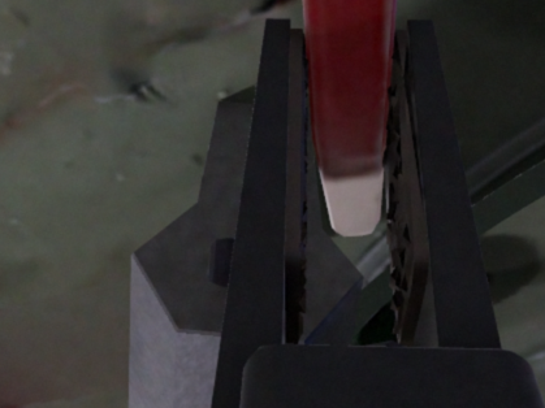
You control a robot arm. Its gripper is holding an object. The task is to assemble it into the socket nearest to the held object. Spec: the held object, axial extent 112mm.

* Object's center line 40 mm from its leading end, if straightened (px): [386, 28]
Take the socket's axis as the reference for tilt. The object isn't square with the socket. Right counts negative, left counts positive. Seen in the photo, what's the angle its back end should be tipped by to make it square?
-9°
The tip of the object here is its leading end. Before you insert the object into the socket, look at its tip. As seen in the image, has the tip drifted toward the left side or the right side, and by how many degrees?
The right side, 9 degrees
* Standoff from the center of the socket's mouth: 17.2 mm
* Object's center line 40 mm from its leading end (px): [349, 29]
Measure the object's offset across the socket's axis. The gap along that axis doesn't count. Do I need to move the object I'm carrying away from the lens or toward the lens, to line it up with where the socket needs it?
I need to move it away from the lens.
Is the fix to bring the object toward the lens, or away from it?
Away from the lens, 3.6 mm.
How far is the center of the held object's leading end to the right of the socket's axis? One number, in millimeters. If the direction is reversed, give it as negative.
19.1
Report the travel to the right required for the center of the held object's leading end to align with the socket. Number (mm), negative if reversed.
-19.1
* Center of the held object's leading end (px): [353, 219]
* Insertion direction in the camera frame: [-0.09, 0.85, 0.52]
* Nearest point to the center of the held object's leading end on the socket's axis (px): [255, 194]
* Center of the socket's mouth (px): [248, 263]
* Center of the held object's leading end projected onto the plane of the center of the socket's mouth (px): [341, 289]
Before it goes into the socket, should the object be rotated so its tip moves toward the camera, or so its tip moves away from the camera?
It should be rotated so its tip moves toward the camera.
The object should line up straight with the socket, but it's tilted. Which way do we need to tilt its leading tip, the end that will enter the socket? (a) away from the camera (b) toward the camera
b
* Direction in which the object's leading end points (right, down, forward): [0.07, 0.84, 0.53]
